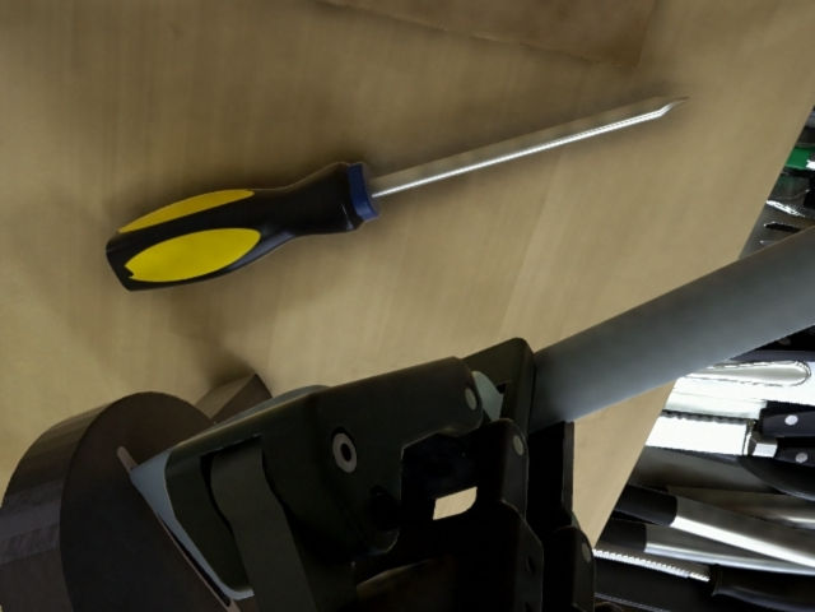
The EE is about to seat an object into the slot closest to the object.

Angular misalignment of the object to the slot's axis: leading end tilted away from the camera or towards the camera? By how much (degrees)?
Away, 1°
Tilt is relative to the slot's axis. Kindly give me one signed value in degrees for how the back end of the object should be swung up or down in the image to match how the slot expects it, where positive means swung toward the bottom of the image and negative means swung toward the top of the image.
+5°
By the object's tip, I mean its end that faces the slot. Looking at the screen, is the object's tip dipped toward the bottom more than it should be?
Yes
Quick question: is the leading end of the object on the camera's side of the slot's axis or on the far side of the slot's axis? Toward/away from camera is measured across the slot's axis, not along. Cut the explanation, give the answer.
Camera's side
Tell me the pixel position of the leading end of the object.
(179, 540)
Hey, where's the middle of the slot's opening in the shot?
(182, 539)
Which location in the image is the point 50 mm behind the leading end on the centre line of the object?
(315, 483)
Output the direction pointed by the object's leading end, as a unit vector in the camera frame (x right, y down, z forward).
[-0.85, 0.41, 0.33]
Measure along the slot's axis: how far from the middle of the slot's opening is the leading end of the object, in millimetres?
3.1 mm
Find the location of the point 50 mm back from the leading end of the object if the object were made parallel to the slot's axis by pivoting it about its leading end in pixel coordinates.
(322, 499)
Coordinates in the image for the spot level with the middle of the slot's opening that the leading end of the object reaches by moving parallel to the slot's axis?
(171, 542)
